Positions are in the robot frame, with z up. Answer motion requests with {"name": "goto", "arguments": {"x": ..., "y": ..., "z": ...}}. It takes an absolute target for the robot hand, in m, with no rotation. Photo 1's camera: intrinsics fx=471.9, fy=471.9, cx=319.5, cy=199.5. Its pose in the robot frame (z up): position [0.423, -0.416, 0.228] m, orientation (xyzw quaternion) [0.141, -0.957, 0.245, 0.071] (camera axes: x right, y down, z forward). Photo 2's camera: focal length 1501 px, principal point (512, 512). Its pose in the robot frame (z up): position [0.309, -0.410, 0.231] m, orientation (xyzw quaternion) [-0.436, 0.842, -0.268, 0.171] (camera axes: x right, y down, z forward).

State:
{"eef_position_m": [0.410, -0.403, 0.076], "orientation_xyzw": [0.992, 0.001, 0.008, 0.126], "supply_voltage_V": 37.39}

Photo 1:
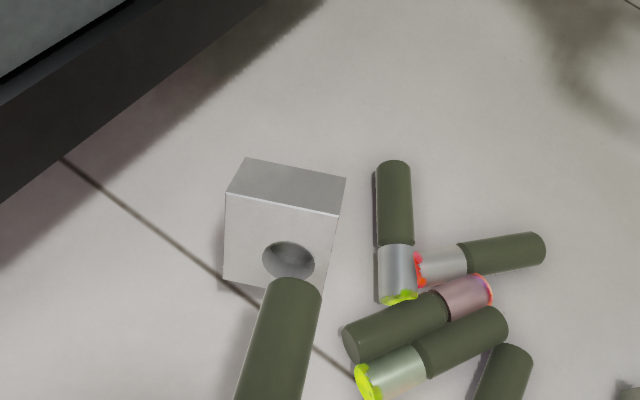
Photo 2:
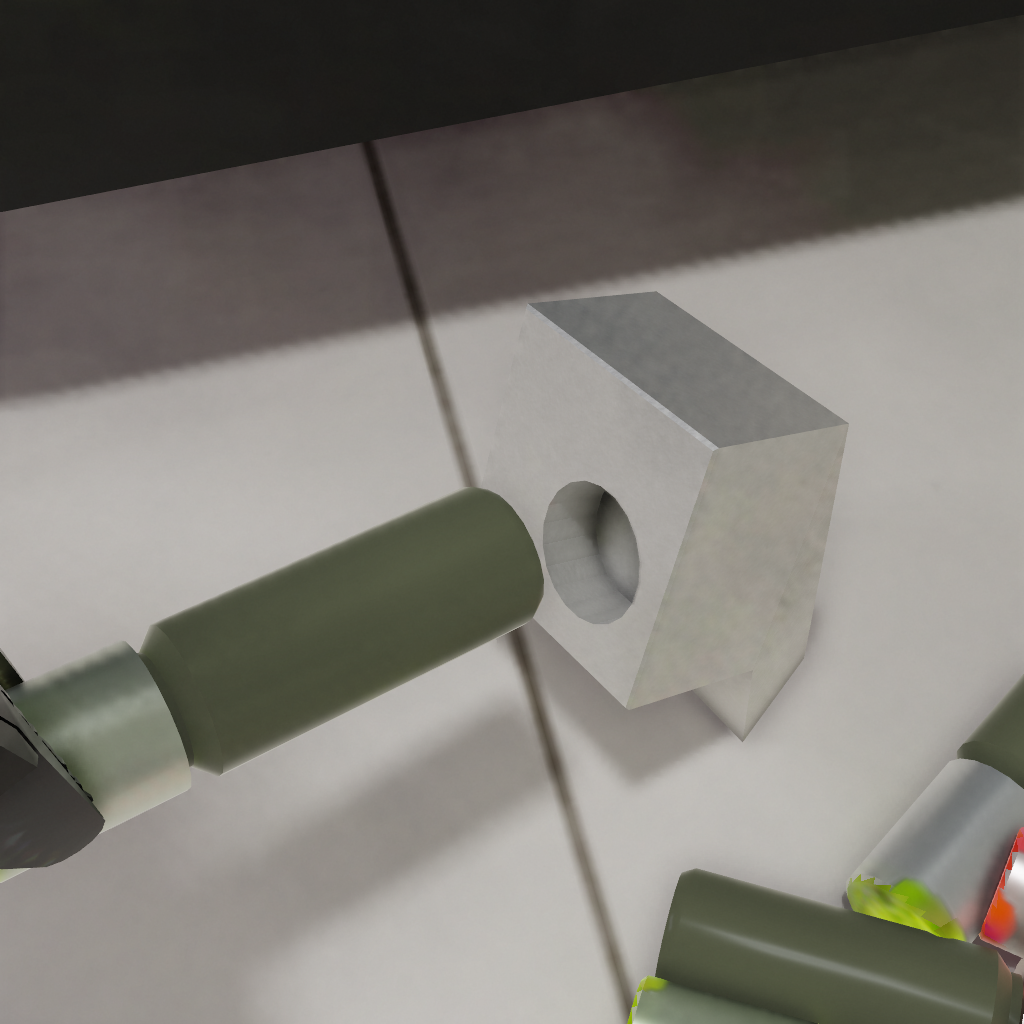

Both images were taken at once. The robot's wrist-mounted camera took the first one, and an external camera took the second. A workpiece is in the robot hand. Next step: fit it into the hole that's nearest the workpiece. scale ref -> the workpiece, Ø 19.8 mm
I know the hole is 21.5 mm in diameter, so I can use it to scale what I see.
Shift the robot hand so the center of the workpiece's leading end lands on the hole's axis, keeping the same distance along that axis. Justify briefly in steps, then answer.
Now at [0.410, -0.403, 0.076]
Move by [0.005, 0.004, -0.009]
x: 0.410 + 0.005 = 0.415
y: -0.403 + 0.004 = -0.399
z: 0.076 - 0.009 = 0.067
=> {"name": "goto", "arguments": {"x": 0.415, "y": -0.399, "z": 0.067}}
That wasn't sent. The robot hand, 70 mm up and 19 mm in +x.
{"name": "goto", "arguments": {"x": 0.429, "y": -0.403, "z": 0.146}}
